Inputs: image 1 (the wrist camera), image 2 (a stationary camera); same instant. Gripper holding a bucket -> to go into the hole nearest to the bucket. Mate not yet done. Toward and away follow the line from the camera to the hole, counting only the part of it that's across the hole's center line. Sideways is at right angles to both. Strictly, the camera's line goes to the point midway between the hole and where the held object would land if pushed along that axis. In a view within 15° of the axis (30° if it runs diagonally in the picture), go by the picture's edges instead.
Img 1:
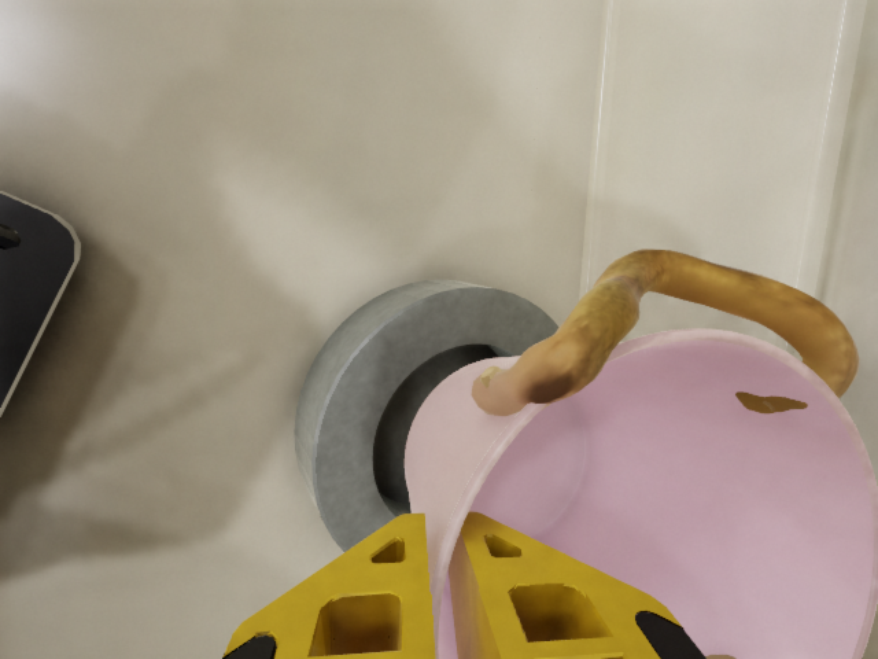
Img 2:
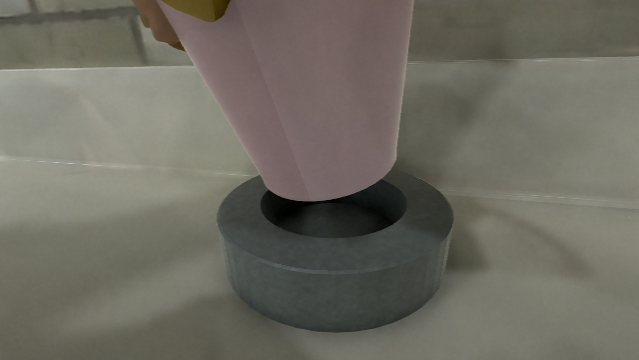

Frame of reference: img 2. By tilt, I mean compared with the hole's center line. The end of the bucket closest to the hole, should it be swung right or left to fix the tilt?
It should be swung left.
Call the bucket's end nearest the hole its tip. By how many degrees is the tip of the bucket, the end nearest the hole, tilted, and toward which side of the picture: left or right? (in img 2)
10° to the right
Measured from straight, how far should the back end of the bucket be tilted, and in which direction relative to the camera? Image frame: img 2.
9°, away from the camera
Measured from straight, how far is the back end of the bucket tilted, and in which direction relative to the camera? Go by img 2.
9°, toward the camera
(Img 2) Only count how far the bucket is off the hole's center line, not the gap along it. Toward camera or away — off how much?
2 mm away from the camera.
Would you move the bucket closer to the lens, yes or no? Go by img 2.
Yes
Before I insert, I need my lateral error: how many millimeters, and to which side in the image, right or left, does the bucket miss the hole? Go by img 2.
2 mm, left
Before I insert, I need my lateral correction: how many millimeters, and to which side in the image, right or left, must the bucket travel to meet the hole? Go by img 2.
2 mm, right
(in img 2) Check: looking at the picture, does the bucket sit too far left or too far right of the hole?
Too far left
